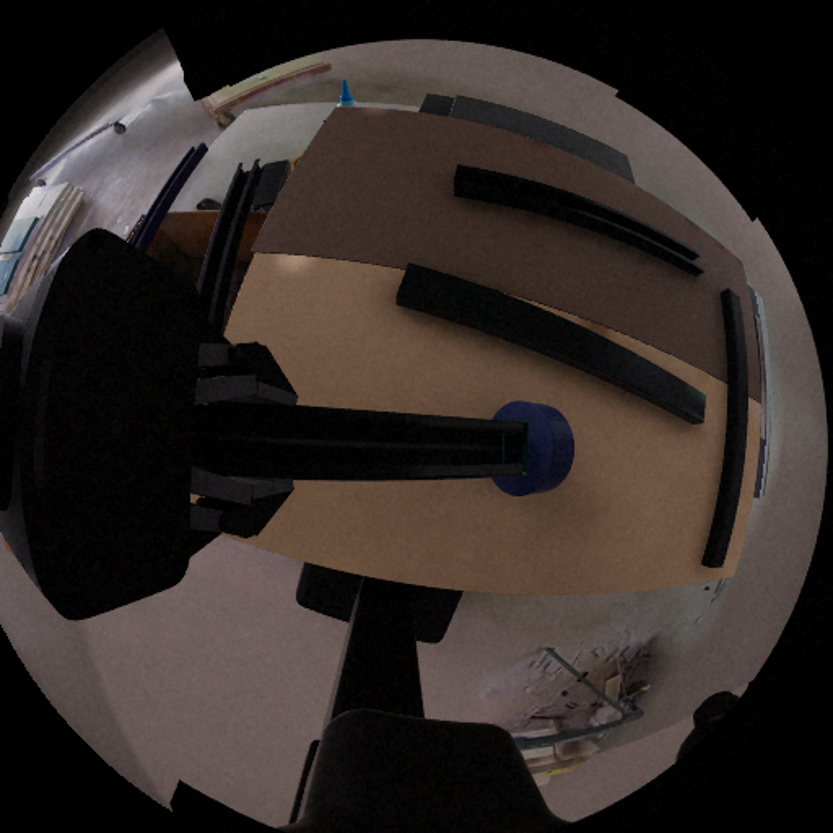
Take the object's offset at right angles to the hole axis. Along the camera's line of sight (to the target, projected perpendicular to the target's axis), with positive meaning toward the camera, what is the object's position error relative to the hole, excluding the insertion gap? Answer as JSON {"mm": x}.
{"mm": 7.6}
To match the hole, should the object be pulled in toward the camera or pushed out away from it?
Pushed out
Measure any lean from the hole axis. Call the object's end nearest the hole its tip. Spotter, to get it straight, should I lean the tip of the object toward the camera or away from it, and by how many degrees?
Away from the camera, 5.3°
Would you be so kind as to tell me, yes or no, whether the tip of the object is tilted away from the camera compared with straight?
No
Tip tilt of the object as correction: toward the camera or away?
As correction, the tip should be tilted 5.3° away from the camera.
